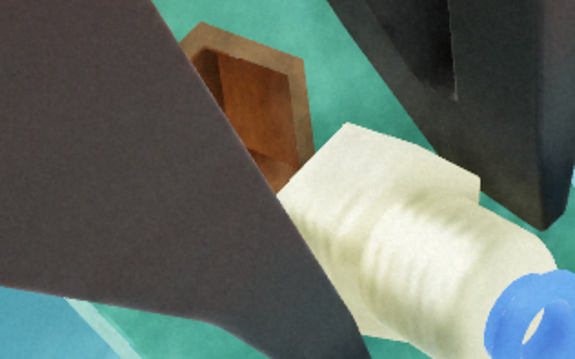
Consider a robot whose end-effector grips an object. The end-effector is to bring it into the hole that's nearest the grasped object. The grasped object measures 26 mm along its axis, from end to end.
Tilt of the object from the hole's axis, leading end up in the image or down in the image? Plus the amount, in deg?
5 degrees up

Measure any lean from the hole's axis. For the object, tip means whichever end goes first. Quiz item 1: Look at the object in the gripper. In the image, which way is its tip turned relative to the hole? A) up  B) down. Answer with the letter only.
A

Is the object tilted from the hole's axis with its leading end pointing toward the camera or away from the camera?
toward

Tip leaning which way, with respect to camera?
Toward the camera.

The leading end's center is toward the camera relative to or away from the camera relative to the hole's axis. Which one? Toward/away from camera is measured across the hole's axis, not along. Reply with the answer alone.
away

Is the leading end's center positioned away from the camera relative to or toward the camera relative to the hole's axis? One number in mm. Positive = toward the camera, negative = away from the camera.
-3
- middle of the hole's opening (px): (219, 144)
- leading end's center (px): (343, 213)
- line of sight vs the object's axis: 48 degrees
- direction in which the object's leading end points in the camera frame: [-0.63, -0.39, 0.67]
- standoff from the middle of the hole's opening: 20 mm
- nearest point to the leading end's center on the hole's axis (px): (320, 188)
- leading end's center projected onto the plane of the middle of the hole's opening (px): (240, 167)
